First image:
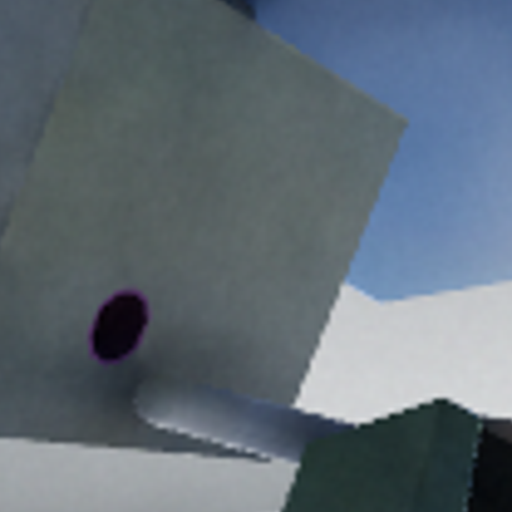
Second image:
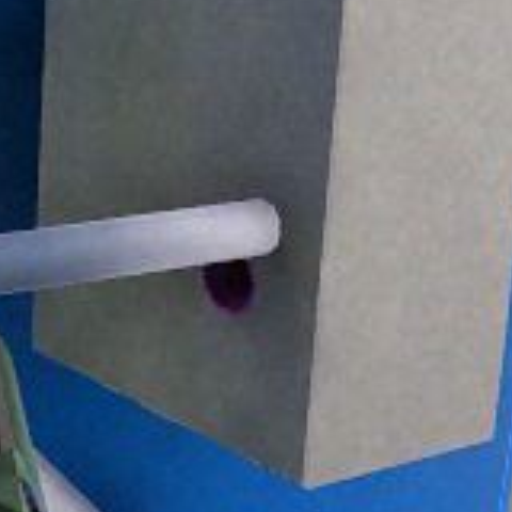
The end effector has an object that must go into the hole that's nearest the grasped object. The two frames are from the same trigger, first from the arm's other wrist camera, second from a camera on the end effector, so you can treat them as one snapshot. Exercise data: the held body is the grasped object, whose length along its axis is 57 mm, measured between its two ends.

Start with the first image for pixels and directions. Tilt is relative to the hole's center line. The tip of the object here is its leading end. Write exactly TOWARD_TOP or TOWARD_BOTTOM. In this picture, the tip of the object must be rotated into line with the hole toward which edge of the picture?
TOWARD_TOP
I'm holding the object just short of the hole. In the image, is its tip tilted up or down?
Down
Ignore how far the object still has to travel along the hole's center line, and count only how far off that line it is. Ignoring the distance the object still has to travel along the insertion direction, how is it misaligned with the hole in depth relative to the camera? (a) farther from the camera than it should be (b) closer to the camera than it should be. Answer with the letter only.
a
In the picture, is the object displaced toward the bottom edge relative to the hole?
Yes
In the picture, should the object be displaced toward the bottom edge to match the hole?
No
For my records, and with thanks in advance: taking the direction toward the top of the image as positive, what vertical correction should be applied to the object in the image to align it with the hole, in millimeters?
+5.6 mm
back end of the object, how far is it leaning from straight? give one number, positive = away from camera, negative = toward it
-5°
